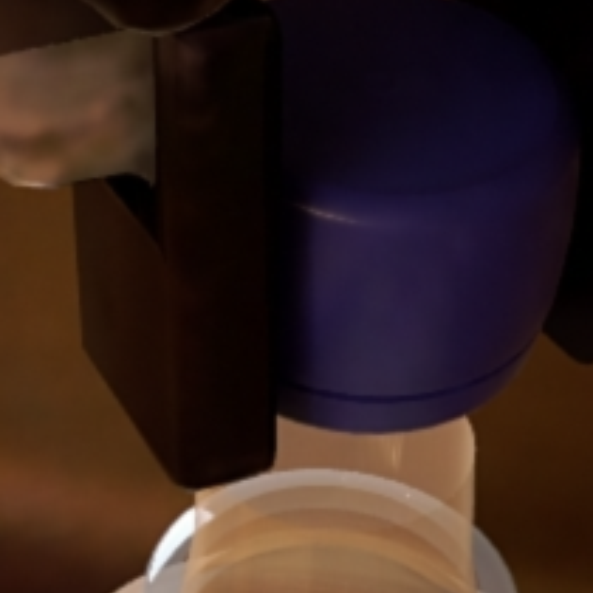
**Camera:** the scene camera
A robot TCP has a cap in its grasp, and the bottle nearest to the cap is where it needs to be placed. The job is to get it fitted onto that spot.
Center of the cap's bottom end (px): [349, 300]
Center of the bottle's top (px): [335, 434]
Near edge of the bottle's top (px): [331, 531]
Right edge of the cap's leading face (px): [536, 319]
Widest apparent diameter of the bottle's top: 278 px
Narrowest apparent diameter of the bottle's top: 180 px
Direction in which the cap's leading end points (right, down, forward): [-0.01, 0.79, 0.61]
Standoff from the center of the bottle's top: 13.9 mm
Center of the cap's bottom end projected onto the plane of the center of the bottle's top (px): [343, 437]
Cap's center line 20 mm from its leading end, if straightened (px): [358, 77]
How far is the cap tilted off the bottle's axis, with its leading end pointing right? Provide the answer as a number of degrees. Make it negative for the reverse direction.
-4
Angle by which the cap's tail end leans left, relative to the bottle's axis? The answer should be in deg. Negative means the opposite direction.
-4
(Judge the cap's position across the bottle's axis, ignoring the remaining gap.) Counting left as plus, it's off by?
-0.7 mm
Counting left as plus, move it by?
0.7 mm
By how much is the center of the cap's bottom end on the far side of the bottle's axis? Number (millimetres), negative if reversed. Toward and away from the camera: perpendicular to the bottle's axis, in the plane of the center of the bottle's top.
-0.3
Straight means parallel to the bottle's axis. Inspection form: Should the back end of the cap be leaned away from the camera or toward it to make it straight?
The back end should be leaned 9° away from the camera.
